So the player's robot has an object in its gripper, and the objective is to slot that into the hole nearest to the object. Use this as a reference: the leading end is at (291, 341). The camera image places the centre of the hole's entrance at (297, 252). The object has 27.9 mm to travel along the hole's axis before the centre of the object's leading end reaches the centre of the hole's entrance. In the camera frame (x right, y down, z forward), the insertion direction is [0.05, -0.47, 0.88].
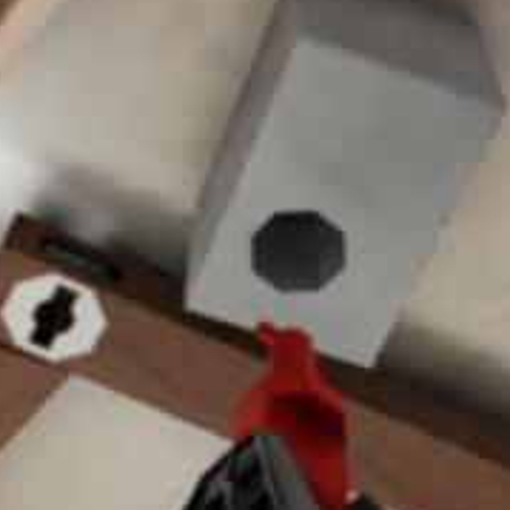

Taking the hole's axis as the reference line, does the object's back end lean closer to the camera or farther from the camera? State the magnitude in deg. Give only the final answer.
0°
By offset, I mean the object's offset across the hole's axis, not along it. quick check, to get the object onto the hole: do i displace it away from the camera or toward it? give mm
toward the camera, 1.7 mm
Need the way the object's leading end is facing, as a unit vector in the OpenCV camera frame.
[0.07, -0.46, 0.88]
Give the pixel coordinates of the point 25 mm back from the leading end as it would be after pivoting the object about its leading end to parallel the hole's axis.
(292, 431)
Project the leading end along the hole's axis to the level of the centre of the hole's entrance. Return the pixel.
(290, 259)
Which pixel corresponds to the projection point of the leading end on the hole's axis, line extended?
(299, 333)
